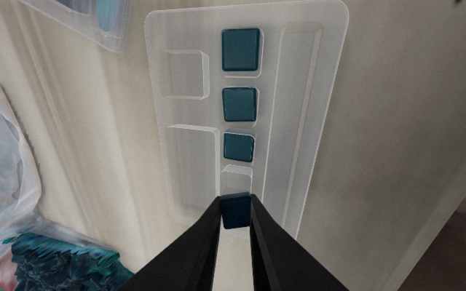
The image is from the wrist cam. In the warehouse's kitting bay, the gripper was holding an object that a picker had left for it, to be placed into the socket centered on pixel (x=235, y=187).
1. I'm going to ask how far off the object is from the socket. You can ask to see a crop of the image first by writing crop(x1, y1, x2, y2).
crop(180, 150, 280, 250)
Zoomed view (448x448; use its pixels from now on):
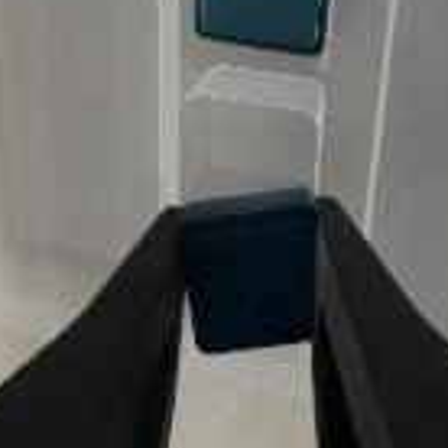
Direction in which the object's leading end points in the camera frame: [0.01, -0.14, 0.99]
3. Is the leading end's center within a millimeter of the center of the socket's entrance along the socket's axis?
No
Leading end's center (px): (256, 251)
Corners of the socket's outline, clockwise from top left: (179, 91), (322, 115), (311, 239), (179, 212)
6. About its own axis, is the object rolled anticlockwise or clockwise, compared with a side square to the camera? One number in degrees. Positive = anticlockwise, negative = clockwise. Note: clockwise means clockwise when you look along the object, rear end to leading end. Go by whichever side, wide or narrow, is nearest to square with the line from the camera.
7
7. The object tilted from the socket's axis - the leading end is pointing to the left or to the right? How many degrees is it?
9 degrees left
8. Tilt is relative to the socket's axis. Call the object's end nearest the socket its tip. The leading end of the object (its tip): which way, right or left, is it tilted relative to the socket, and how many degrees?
Left, 9°
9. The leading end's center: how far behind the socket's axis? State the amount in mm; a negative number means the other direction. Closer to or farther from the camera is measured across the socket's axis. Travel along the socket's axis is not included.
8
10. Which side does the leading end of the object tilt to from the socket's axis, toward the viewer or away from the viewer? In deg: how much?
17 degrees away
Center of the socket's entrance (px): (246, 166)
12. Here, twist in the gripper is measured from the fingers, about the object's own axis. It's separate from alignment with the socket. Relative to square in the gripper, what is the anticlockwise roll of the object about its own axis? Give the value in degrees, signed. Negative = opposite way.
10
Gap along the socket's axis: 7 mm
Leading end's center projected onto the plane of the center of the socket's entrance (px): (266, 220)
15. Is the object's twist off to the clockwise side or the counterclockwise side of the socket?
counterclockwise
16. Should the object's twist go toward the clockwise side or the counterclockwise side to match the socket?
clockwise
